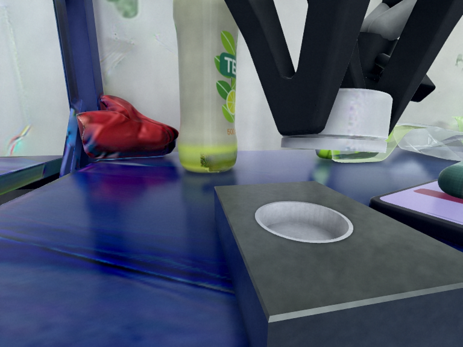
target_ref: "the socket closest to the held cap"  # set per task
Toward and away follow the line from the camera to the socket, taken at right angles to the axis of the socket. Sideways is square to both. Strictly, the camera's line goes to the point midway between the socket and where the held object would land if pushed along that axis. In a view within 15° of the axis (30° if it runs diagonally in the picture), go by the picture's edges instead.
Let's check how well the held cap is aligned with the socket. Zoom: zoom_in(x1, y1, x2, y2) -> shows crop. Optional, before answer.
zoom_in(183, 10, 463, 290)
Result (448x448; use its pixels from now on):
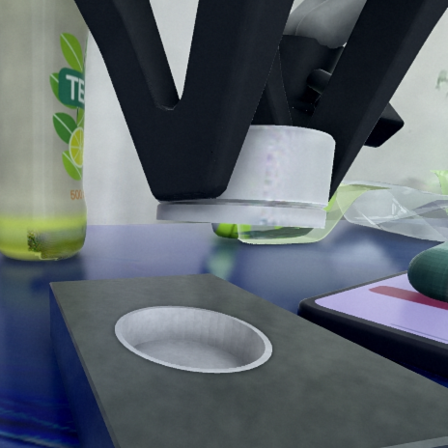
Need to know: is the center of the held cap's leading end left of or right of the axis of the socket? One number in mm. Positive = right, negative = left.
+6.8
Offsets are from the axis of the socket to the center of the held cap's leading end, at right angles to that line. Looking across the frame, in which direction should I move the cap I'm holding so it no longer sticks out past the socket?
To the left.
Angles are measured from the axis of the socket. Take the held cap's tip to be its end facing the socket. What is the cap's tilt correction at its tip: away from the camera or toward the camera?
The tip needs 7° away from the camera.
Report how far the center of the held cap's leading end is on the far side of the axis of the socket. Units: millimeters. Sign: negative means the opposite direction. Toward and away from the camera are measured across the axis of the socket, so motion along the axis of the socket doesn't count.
-1.3
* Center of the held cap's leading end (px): [233, 223]
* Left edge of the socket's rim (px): [122, 322]
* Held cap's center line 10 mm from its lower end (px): [238, 173]
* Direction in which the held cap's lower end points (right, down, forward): [-0.05, 0.99, 0.13]
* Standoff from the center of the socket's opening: 25.9 mm
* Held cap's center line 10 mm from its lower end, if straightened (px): [238, 173]
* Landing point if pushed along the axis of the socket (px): [220, 339]
